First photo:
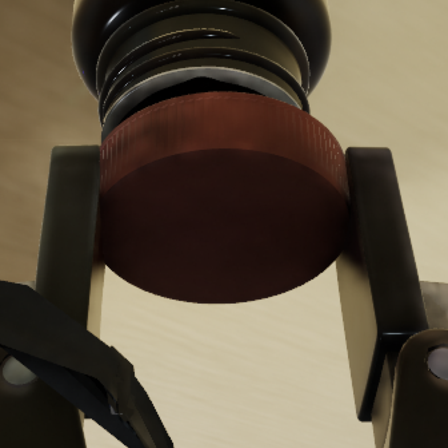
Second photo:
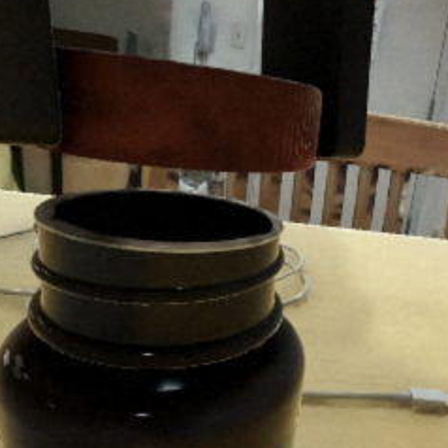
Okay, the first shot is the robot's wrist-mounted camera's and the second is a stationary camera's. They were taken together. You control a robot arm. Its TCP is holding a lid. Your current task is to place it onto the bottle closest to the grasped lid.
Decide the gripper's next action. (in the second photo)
Move the lid 1.2 mm left and 2.3 mm to the near side. Then slide it straight on.
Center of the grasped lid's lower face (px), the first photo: [219, 180]
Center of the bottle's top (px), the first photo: [205, 144]
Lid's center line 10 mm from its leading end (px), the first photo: [221, 230]
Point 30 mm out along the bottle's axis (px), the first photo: [209, 295]
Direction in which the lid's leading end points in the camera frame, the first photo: [-0.03, -0.77, 0.64]
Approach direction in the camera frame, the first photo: [-0.04, -0.77, 0.64]
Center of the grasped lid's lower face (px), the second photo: [179, 148]
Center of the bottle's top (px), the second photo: [168, 211]
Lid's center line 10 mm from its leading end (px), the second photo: [181, 76]
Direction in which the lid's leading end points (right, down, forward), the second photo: [-0.13, 0.94, 0.32]
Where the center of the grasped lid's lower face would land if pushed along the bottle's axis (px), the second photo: [177, 208]
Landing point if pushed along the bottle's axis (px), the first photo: [217, 137]

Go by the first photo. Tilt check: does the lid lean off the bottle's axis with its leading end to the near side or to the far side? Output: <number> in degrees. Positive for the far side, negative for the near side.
0.2
